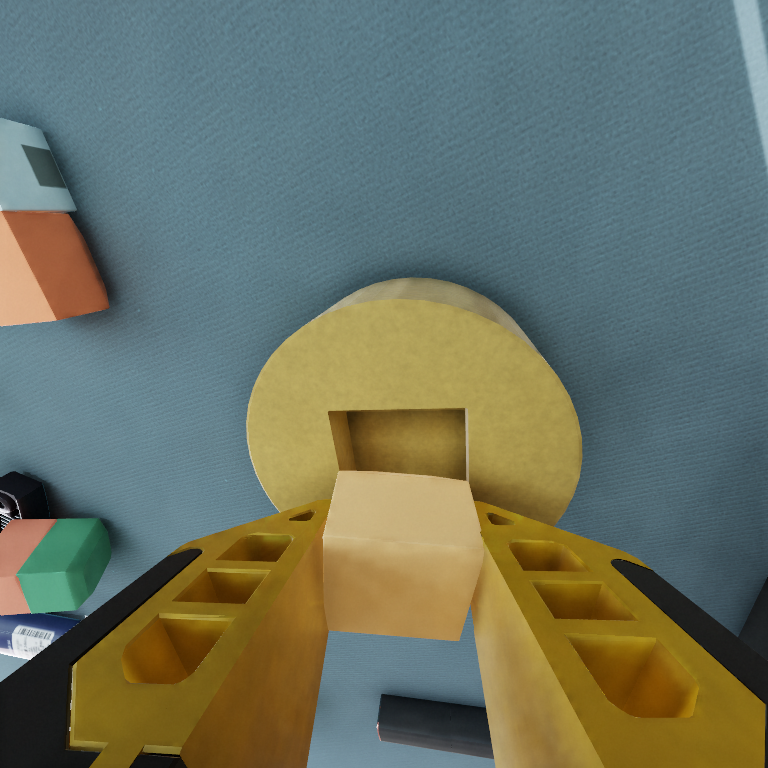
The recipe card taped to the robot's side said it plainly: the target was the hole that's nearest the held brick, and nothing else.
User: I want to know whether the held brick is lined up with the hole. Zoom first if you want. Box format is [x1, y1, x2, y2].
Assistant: [180, 290, 530, 640]
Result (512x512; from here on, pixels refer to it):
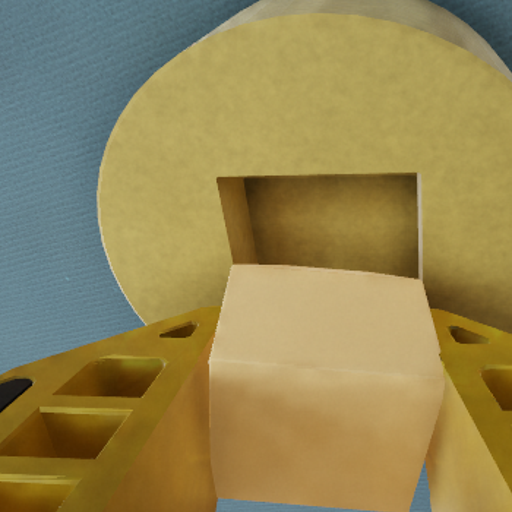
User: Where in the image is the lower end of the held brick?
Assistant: (318, 319)
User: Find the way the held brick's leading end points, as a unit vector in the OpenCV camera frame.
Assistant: [0.04, -0.44, 0.90]
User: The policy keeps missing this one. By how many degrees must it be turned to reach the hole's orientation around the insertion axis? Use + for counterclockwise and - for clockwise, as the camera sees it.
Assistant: 11°
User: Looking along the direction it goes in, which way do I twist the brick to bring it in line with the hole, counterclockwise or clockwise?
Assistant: Twist it 11° counterclockwise.
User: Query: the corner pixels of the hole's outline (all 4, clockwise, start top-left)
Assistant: (215, 176), (421, 172), (423, 335), (246, 328)
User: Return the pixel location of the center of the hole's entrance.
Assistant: (323, 259)
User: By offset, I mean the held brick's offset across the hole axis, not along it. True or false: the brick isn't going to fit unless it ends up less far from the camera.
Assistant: True
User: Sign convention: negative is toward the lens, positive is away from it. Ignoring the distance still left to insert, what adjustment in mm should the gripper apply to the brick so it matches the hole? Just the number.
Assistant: -10
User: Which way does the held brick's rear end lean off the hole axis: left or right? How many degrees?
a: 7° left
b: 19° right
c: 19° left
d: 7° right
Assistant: d
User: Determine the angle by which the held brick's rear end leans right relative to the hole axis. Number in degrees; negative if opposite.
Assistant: 7
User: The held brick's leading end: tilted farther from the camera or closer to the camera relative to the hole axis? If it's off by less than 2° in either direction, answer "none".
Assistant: none
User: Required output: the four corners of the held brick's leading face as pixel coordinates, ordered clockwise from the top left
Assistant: (249, 257), (401, 269), (379, 374), (245, 363)
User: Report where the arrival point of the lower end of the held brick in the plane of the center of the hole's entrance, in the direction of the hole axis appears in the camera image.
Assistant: (322, 299)
